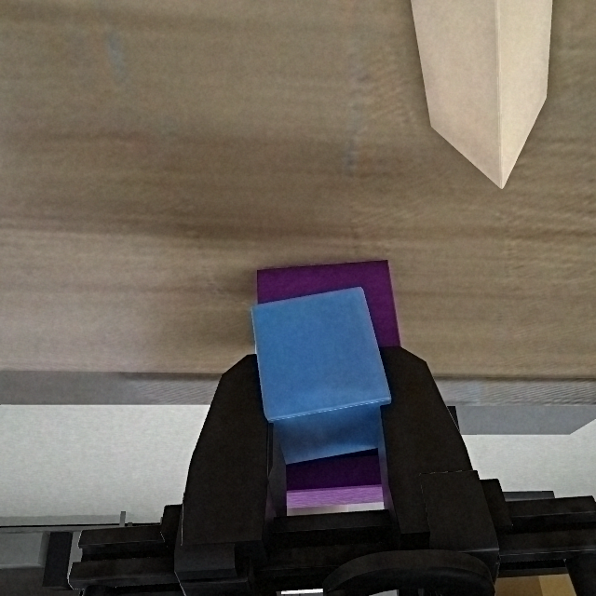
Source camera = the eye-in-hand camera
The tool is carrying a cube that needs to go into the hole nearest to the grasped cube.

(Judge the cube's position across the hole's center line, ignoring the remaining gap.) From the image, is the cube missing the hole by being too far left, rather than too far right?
Yes
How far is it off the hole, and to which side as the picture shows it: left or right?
2.7 mm to the left
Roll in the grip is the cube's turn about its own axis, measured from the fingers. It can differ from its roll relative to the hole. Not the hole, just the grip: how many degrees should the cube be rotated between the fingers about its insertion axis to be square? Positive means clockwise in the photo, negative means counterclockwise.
6°
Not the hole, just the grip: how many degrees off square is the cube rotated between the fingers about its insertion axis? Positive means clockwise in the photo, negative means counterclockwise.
-6°
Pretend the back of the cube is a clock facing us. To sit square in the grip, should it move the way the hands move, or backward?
It should move the way the hands move, 6°.
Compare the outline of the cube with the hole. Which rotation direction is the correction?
Clockwise
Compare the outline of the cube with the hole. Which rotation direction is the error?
Counterclockwise
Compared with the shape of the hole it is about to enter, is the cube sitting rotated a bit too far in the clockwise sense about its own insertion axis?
No
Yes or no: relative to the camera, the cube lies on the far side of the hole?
No
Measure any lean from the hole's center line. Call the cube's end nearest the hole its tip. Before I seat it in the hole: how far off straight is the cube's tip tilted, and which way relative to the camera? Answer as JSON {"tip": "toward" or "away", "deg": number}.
{"tip": "toward", "deg": 4}
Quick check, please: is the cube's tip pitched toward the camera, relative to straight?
Yes
